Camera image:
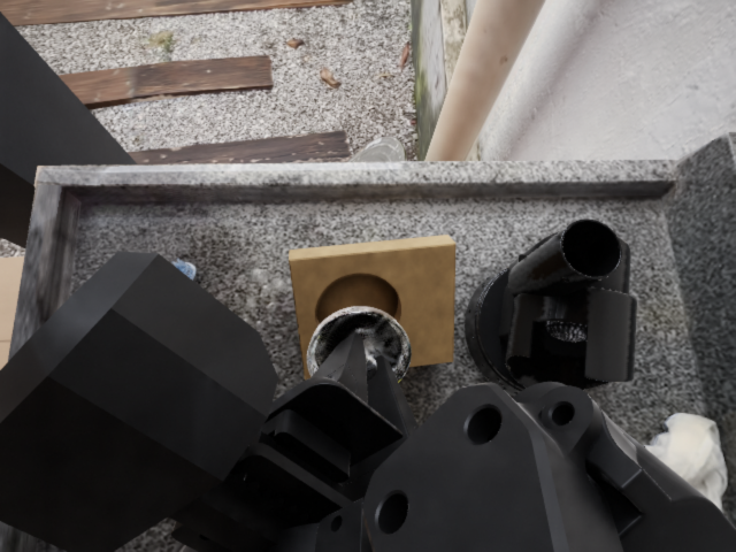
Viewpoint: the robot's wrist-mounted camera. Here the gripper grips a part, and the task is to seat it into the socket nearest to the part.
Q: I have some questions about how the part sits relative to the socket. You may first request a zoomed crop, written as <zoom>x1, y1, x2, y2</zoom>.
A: <zoom>240, 200, 500, 460</zoom>
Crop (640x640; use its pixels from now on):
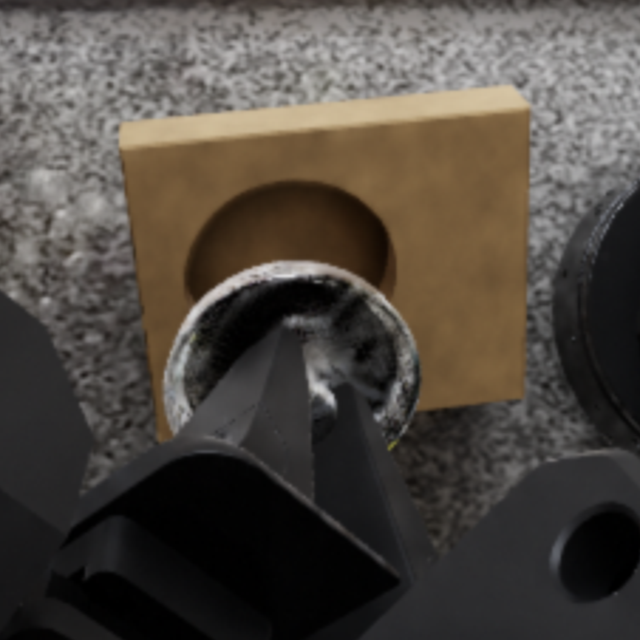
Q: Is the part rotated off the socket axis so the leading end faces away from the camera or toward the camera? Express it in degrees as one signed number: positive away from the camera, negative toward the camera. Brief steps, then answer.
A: If it were straight, the part would be seen about 32° from end-on
It's seen about 33° from end-on
Its back end leans 33 - 32 = 1° away from the camera, so its leading end points toward the camera
Answer: -1
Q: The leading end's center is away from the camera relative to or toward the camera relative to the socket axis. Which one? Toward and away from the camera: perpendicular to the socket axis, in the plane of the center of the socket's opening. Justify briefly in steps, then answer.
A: Leading end at (289, 365), socket at (291, 278)
Gap along the axis ≈ 44.8 mm
Pushed straight in, it lands at (266, 255)
Its miss has a component of 28.5 px toward the camera
Scale that way ≈ 4.11 px/mm
Offset = 28.5 / 4.11 = 6.9 mm
Answer: Toward
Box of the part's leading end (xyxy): [169, 258, 406, 463]
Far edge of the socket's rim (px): (311, 367)
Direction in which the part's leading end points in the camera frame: [-0.13, -0.39, 0.91]
